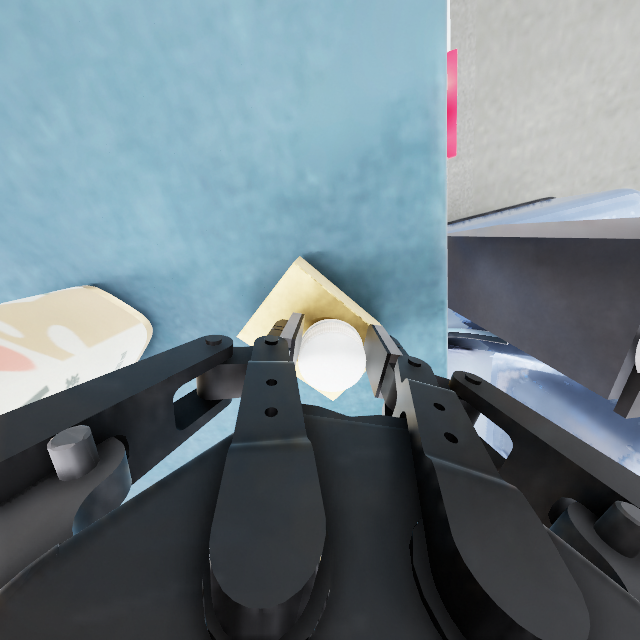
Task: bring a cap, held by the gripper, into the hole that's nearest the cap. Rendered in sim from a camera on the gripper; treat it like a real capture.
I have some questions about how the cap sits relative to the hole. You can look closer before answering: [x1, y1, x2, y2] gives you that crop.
[260, 240, 420, 400]
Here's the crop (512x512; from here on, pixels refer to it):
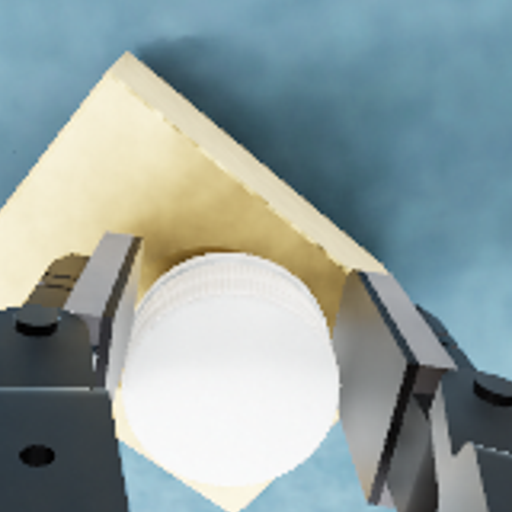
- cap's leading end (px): [227, 347]
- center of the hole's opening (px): [209, 345]
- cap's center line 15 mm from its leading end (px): [230, 384]
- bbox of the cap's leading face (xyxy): [128, 252, 327, 434]
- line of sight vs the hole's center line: 29°
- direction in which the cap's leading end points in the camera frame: [0.02, -0.29, 0.96]
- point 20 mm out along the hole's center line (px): [212, 404]
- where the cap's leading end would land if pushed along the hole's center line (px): [226, 338]
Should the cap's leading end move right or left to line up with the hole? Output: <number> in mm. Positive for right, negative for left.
-3.4
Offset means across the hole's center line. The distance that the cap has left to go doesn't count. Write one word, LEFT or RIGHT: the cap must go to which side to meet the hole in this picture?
LEFT
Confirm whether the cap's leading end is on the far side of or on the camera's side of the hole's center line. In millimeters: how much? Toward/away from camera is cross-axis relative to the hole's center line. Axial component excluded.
camera's side, 1.2 mm
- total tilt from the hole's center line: 5°
